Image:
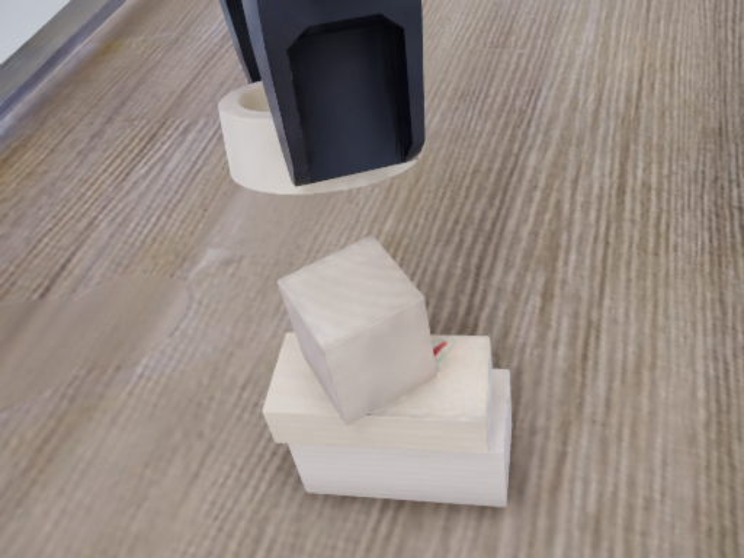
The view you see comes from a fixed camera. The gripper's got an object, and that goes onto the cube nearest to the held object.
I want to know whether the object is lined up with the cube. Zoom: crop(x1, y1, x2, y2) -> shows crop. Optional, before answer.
crop(170, 40, 570, 440)
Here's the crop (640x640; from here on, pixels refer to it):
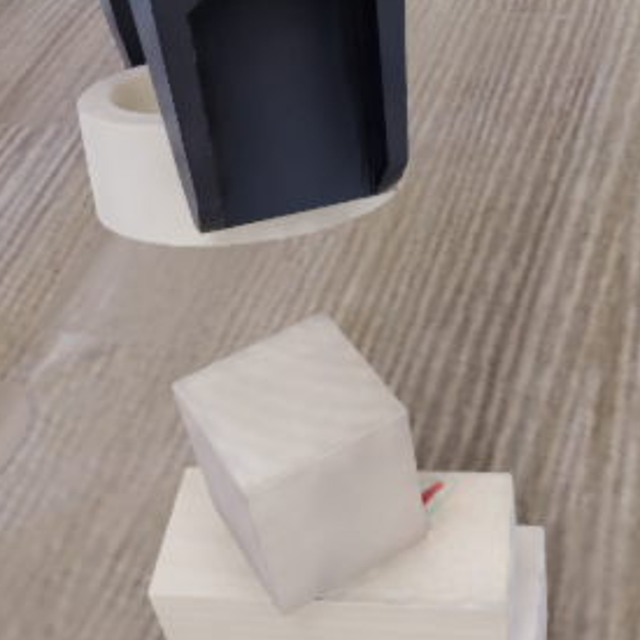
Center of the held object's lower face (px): [250, 191]
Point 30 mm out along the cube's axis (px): [247, 244]
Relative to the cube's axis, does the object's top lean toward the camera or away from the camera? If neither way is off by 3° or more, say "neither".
Away
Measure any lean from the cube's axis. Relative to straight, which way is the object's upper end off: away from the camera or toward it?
Its upper end is off away from the camera.
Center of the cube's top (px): [286, 395]
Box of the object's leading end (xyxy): [98, 145, 401, 247]
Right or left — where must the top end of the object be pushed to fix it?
It must be pushed to the left.
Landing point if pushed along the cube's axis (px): [299, 391]
